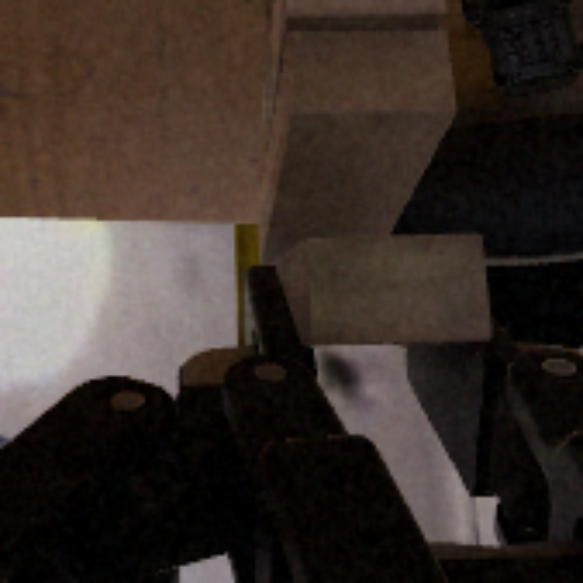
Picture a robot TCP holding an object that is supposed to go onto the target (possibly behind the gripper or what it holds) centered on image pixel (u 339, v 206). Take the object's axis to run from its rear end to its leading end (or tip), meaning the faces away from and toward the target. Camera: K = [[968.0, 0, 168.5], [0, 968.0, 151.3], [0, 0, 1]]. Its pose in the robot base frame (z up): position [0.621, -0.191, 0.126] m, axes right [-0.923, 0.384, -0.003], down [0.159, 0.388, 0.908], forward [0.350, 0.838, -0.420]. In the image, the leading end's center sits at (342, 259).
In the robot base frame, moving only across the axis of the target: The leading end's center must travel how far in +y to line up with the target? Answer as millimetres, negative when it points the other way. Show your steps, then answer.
Move right ≈ 0.2 mm, along [-0.98, 0.21, 0.00]
Move away from the camera ≈ 6.0 mm, along [0.21, 0.98, 0.00]
y: 0.2 × 0.21 + 6.0 × 0.98 = 5.9 mm
So: 5.9
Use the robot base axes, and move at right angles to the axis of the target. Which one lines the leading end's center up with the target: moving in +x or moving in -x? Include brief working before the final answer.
Move right ≈ 0.2 mm, along [-0.98, 0.21, 0.00]
Move away from the camera ≈ 6.0 mm, along [0.21, 0.98, 0.00]
x: 0.2 × -0.98 + 6.0 × 0.21 = 1.1 mm
So: +x
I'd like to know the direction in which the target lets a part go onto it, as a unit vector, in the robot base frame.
[0.00, 0.00, -1.00]
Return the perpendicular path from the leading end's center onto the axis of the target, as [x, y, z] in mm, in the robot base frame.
[1.1, 5.9, 0.0]
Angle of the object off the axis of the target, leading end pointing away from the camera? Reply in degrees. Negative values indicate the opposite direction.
-14
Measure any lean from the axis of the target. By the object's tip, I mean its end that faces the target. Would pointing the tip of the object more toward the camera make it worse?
Yes
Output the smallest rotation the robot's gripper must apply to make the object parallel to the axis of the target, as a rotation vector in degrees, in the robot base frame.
[13, -3, 0]
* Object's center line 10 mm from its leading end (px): (346, 317)
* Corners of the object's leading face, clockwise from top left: (252, 276), (304, 237), (483, 232), (367, 272)
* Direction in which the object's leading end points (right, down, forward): [-0.03, -0.98, 0.20]
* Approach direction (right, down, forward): [0.00, -0.91, 0.42]
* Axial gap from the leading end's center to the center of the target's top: 12.2 mm
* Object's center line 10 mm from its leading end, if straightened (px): (346, 315)
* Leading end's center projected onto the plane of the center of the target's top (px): (337, 194)
